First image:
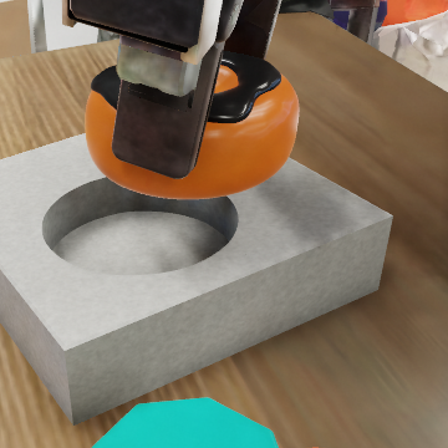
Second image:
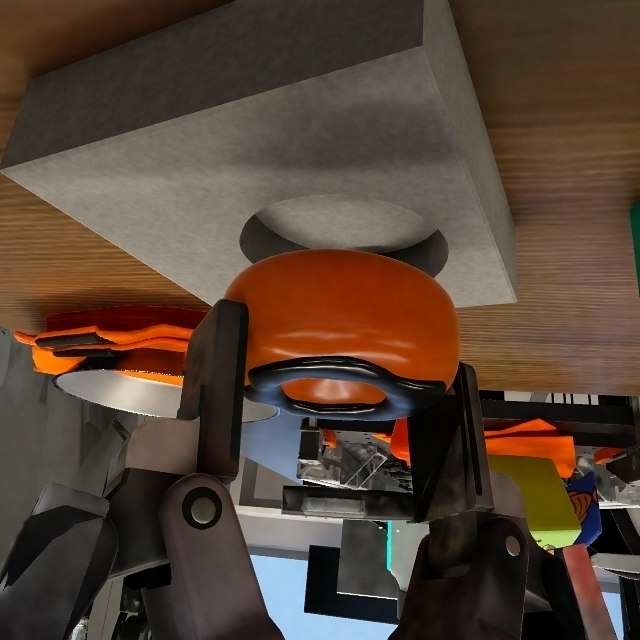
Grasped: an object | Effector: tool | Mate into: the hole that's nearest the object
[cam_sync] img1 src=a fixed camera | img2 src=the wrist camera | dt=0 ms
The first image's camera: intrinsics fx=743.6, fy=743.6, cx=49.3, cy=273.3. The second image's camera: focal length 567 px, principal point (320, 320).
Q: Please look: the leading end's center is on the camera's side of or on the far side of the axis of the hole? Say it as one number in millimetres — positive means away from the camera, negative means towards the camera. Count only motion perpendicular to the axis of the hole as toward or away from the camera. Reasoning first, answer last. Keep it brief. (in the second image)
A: The second image: leading end at (340, 298), hole at (343, 254)
The first image: leading end at (187, 157), hole at (138, 219)
Let g be the gap along the axis, d the offset away from the second image's camera, and s the offset to the right in the second image
s ≈ 0.0 mm
In the second image it looks 11.2 mm out along the axis: 0.89 g + 0.46 d = 11.2
In the first image it looks 15.6 mm across the axis (right is positive): -1.0 d + 0.08 s = 15.6
Solving: g = 20.6 mm, d = -15.6 mm
Answer: -15.6

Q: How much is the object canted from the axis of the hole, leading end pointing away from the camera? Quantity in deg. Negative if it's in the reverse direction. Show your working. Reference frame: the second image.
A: If it were straight, the object would be seen about 67° from end-on
It's seen about 65° from end-on
Its tail end leans 67 - 65 = 2° towards the camera, so its leading end points away from the camera
Answer: 2

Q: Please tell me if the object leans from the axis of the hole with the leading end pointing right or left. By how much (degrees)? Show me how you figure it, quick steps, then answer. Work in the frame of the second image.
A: Leading end at (340, 298)
20 mm back along its center line: (335, 373)
If it were straight, that would be at (334, 373)
The difference has a component of 0.9 px right
At about 4.1 px/mm, that's 0.9 / 4.1 = 0.2 mm
Its tail end leans asin(0.2 / 20) = 1° that way, so its leading end points left
Answer: left, 1°
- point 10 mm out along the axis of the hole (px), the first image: (137, 192)
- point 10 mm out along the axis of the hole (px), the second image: (341, 285)
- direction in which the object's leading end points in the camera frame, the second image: [0.08, -0.92, 0.38]
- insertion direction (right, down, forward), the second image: [0.09, -0.93, 0.35]
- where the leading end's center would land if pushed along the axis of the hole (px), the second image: (345, 227)
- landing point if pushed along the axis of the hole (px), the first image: (187, 214)
